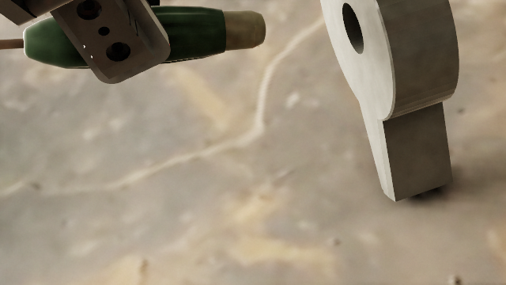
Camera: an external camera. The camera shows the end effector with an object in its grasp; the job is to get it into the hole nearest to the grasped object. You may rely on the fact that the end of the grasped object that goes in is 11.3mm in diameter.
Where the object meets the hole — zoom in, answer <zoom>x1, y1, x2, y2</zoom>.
<zoom>150, 0, 420, 270</zoom>
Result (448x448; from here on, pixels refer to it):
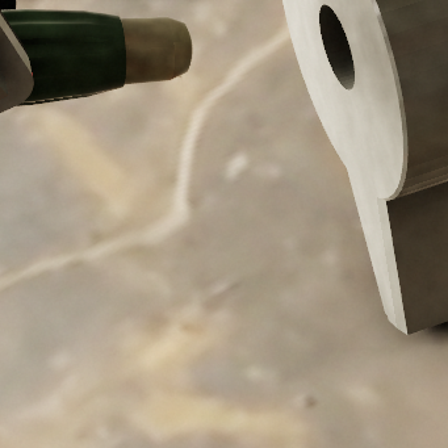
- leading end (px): [190, 47]
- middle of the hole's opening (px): [336, 47]
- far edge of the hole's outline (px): [325, 50]
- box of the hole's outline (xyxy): [319, 4, 354, 90]
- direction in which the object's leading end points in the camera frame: [0.98, -0.08, 0.19]
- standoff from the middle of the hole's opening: 26.4 mm
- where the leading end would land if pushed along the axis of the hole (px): [331, 2]
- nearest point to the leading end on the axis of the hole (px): [198, 91]
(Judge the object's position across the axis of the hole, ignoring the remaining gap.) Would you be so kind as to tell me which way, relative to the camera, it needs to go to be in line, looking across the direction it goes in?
Away from the camera
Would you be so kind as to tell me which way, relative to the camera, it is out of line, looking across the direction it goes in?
Toward the camera
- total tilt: 14 degrees
